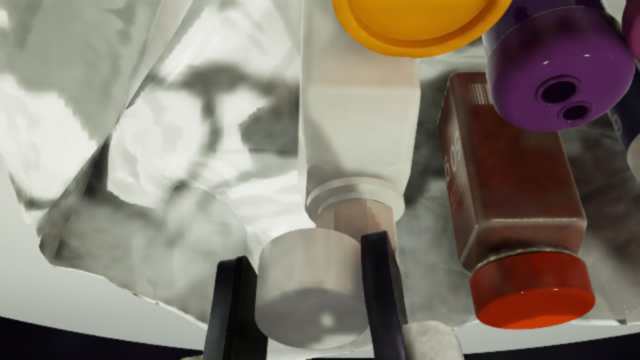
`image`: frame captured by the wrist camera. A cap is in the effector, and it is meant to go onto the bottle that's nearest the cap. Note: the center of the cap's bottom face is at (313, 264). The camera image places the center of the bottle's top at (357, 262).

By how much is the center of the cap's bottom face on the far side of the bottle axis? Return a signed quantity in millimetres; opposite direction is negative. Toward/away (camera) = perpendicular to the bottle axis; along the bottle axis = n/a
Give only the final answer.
-8.0
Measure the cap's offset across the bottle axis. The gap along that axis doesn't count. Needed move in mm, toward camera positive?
-8.0 mm
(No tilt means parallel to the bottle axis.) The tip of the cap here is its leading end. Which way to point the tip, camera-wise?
Toward the camera.
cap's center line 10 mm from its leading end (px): (313, 294)
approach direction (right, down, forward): [0.00, -0.83, 0.55]
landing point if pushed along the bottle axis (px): (313, 251)
